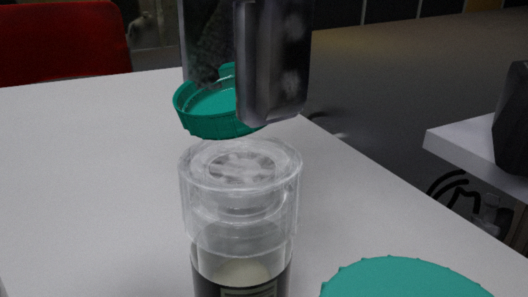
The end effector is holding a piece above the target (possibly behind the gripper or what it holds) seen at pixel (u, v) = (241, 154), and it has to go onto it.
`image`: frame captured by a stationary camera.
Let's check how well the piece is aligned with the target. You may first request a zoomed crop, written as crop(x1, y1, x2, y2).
crop(140, 50, 340, 250)
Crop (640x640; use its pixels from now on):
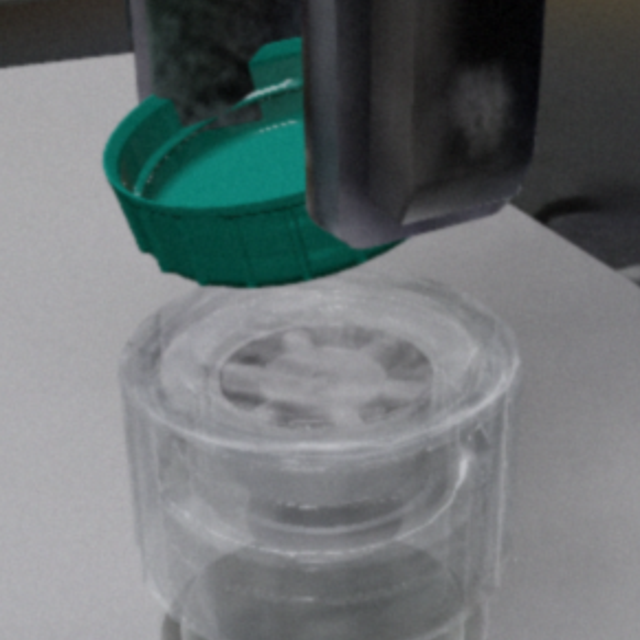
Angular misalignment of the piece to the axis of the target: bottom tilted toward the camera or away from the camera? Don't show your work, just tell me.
Away
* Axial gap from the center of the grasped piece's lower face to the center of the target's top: 13.0 mm
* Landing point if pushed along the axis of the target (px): [306, 297]
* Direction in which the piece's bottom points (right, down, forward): [0.20, 0.79, 0.58]
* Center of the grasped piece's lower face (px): [303, 199]
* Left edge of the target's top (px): [158, 336]
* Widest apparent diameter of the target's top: 324 px
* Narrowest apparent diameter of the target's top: 155 px
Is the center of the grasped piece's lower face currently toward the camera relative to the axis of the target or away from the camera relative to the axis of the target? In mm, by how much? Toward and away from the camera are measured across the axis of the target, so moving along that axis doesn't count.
Away, 9.2 mm
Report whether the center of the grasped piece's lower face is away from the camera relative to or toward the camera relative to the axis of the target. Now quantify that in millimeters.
Away, 9.2 mm
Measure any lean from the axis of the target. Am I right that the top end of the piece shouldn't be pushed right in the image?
No
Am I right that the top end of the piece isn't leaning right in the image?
Yes
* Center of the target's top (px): [322, 332]
